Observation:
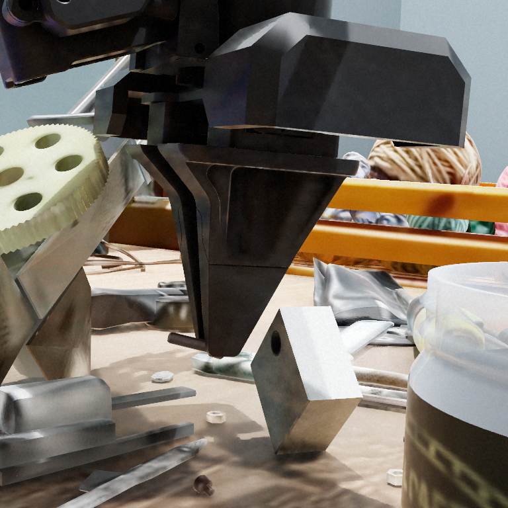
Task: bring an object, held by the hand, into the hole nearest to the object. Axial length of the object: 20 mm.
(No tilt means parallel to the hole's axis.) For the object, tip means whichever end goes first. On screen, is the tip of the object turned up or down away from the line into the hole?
down
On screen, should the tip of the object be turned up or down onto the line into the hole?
up
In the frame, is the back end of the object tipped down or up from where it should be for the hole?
up
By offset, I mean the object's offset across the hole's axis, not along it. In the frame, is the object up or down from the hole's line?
It's down from the line in the frame.
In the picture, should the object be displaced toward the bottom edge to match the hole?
No
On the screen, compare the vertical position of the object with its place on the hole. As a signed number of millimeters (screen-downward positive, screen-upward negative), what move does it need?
-1.7 mm
